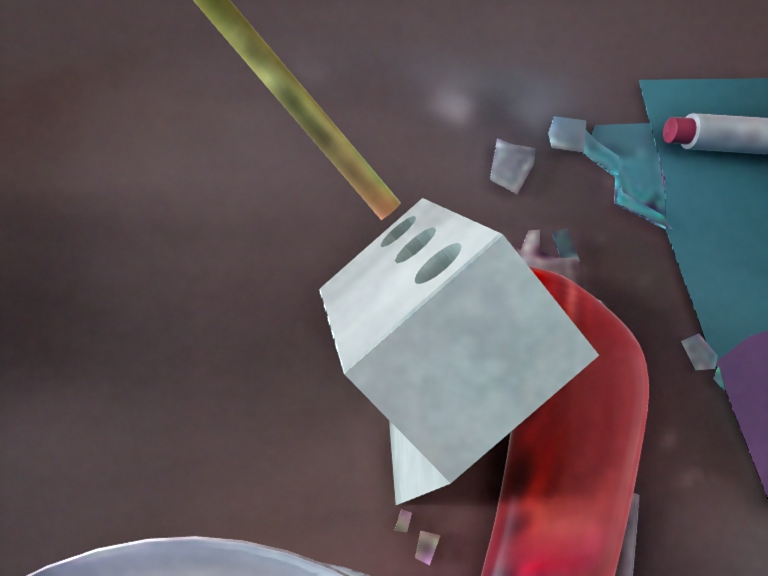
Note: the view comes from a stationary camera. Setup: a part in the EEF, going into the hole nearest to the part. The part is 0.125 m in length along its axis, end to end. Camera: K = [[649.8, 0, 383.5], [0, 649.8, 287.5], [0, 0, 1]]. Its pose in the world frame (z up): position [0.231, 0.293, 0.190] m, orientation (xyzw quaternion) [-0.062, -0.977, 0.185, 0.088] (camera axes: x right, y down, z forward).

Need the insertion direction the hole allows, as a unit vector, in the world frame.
[-0.62, 0.66, -0.43]

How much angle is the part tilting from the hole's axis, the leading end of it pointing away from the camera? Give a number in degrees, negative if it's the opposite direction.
-3.8

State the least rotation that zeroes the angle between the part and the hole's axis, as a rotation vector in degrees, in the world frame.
[-3, -2, 2]

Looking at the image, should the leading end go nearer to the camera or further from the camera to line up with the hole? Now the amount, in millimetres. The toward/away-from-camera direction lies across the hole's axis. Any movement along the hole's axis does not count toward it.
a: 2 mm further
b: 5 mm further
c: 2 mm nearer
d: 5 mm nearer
d

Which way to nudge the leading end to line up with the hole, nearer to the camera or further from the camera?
nearer

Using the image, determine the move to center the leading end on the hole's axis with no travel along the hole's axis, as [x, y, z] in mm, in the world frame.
[1.0, 3.1, 3.3]

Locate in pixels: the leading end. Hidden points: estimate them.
(390, 211)

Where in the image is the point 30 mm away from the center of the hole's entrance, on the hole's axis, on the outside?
(325, 140)

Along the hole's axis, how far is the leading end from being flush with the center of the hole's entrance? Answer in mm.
9 mm

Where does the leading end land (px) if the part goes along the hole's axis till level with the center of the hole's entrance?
(414, 238)

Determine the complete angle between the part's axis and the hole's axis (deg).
3.8
